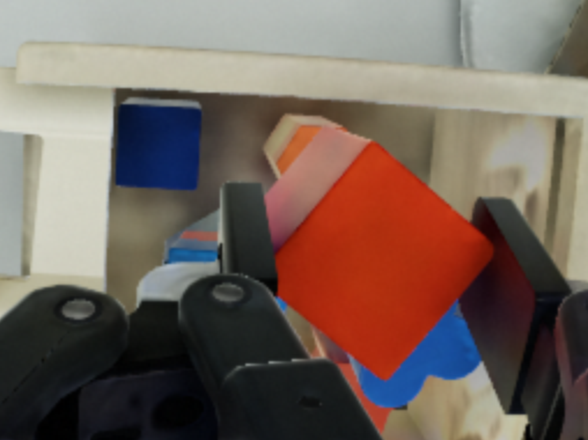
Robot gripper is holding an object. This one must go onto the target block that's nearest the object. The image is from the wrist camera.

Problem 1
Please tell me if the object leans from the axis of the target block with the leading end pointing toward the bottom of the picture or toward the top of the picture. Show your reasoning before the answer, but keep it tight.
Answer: Leading end at (332, 214)
50 mm back along its center line: (375, 254)
If it were straight, that would be at (376, 262)
The difference has a component of 8.1 px toward the top of the picture
At about 5.8 px/mm, that's 8.1 / 5.8 = 1.4 mm
Its back end leans asin(1.4 / 50) = 2° that way, so its leading end points toward the bottom of the picture
Final answer: Down
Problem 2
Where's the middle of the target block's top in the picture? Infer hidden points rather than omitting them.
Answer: (321, 166)
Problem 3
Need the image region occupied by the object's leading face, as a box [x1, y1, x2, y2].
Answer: [239, 120, 424, 306]
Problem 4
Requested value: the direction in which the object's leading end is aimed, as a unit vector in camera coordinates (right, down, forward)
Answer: [0.00, -0.10, 0.99]
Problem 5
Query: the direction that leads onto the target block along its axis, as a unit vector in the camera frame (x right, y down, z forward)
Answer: [0.00, -0.13, 0.99]
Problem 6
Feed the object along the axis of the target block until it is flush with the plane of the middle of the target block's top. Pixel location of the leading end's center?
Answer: (292, 169)
